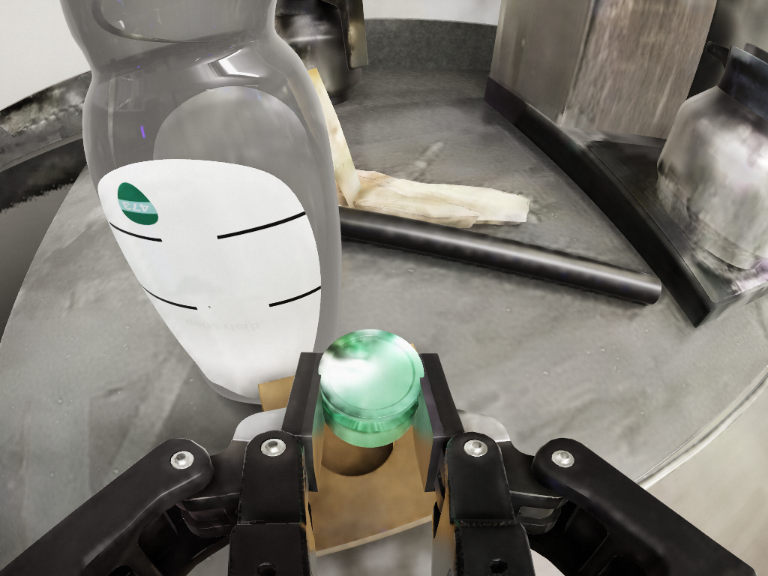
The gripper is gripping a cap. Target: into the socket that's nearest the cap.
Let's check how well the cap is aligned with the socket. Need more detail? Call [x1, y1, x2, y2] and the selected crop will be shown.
[240, 300, 470, 530]
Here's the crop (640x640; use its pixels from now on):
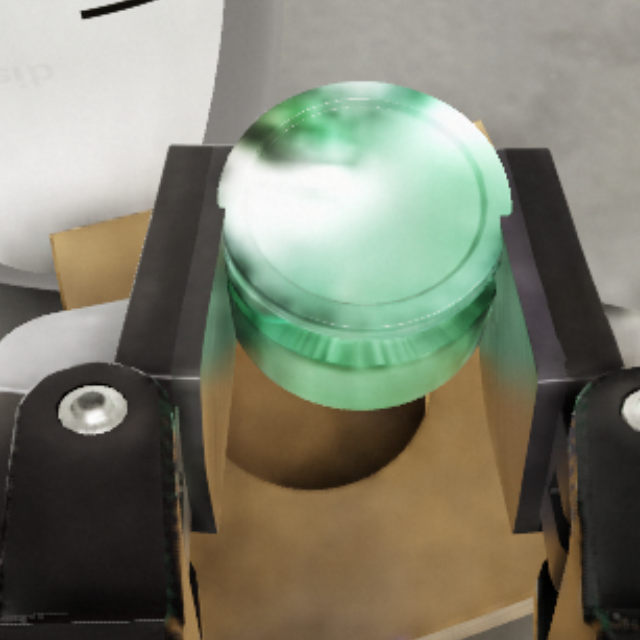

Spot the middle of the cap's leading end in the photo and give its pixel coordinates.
x=358, y=287

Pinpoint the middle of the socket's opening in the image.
x=311, y=375

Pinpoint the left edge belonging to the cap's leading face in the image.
x=224, y=290

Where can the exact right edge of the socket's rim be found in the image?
x=430, y=370

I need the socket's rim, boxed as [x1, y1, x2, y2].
[192, 270, 430, 490]

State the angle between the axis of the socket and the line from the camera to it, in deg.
20°

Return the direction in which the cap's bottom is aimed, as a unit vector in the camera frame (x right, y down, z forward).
[-0.05, 0.70, 0.71]

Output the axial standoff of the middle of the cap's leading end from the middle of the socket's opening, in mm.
28.6 mm

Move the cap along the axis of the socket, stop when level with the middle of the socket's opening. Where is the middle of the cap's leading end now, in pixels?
x=357, y=371

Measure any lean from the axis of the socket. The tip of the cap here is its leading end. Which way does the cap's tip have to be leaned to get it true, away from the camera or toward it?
Away

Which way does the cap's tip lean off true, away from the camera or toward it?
Toward

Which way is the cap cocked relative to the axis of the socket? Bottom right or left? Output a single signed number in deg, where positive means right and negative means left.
-1

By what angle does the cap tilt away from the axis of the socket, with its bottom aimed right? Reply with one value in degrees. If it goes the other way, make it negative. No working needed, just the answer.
-1

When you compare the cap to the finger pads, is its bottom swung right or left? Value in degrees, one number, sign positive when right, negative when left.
0
